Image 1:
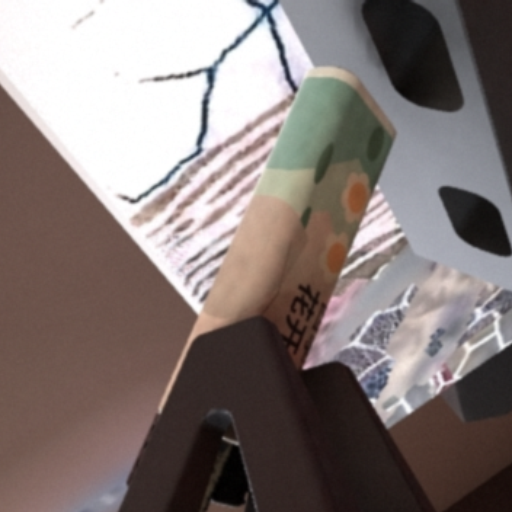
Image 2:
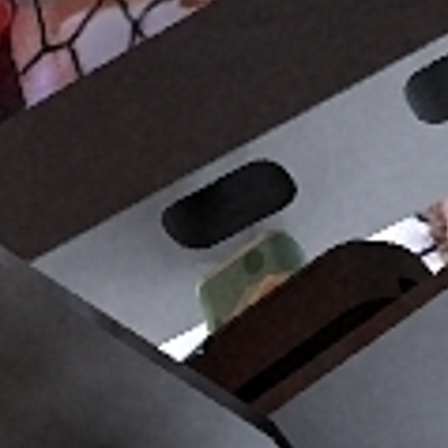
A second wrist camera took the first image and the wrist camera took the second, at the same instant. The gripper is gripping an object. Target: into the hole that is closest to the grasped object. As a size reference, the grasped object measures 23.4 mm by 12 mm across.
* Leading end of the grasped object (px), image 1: (353, 102)
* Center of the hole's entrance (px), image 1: (413, 58)
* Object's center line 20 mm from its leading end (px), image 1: (315, 193)
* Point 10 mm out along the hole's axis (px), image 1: (385, 97)
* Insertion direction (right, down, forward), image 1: [0.57, -0.80, 0.17]
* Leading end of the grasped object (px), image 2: (248, 269)
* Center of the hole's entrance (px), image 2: (229, 206)
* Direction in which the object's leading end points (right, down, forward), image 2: [-0.24, -0.51, 0.83]
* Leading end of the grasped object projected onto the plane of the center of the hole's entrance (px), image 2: (235, 220)
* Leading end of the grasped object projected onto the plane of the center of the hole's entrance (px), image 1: (391, 50)
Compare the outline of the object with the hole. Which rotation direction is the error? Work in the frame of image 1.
Counterclockwise
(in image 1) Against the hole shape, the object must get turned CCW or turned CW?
CW
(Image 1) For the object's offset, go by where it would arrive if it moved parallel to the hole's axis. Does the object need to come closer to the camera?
Yes.
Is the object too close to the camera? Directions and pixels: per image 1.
No.
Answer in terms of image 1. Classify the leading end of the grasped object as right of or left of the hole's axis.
Left
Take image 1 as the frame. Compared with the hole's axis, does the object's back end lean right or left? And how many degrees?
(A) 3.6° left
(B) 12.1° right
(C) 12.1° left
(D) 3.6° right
B
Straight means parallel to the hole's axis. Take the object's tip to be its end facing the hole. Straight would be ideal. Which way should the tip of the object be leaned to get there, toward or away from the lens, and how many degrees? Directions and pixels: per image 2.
Toward the lens, 11.7°
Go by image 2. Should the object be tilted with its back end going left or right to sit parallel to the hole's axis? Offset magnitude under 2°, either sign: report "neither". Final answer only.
Left
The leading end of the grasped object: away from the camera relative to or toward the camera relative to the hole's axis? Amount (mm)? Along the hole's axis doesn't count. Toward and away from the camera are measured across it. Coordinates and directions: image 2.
5.0 mm away
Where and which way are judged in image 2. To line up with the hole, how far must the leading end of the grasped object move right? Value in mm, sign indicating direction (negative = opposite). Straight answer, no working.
-0.4
